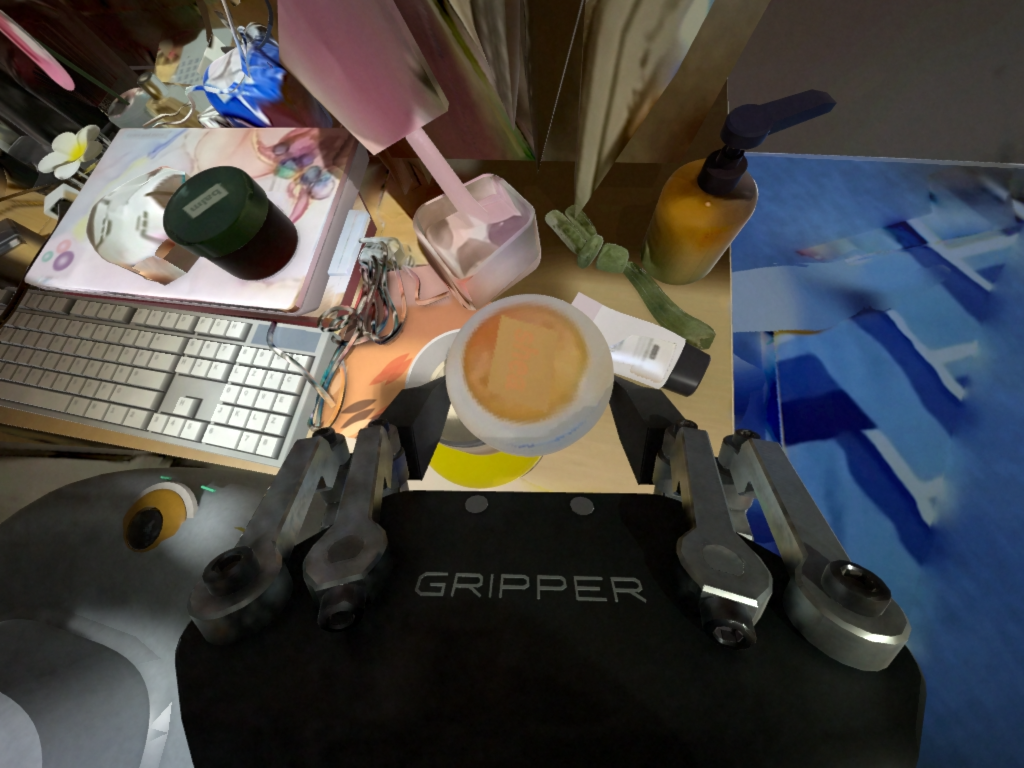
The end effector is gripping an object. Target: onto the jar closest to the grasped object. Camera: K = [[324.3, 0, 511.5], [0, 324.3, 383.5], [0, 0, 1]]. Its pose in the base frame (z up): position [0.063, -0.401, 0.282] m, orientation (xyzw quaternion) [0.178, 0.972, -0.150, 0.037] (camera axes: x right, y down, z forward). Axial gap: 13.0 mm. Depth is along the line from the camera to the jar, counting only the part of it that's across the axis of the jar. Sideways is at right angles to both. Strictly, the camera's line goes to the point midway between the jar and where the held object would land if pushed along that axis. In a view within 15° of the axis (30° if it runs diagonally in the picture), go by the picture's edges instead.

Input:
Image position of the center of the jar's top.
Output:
[463, 383]

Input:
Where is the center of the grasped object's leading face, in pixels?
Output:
[528, 378]

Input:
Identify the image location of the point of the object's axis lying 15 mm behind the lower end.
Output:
[528, 368]

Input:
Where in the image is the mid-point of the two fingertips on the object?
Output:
[528, 375]

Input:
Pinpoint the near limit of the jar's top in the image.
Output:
[493, 435]

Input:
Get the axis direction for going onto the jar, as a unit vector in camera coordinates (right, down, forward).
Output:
[0.12, 0.28, 0.95]

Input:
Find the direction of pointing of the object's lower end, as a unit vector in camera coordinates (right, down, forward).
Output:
[0.05, 0.27, 0.96]

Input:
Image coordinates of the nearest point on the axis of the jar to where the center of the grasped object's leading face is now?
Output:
[455, 375]

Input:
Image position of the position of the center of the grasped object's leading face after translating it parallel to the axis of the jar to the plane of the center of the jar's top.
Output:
[530, 386]

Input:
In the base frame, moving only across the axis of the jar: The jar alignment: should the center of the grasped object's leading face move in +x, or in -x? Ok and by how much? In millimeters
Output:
+x, 31.3 mm

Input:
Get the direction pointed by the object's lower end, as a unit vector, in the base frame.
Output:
[0.06, -0.04, -1.00]

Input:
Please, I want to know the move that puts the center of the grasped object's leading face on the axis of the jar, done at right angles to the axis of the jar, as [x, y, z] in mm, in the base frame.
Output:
[31.3, -14.2, 0.0]

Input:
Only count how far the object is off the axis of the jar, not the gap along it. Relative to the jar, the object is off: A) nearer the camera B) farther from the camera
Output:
A

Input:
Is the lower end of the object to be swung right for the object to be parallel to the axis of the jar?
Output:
Yes

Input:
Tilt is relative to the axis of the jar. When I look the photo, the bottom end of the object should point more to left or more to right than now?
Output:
right

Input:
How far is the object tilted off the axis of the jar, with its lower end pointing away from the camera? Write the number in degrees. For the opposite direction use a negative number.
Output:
3

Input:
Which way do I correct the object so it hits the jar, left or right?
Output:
left
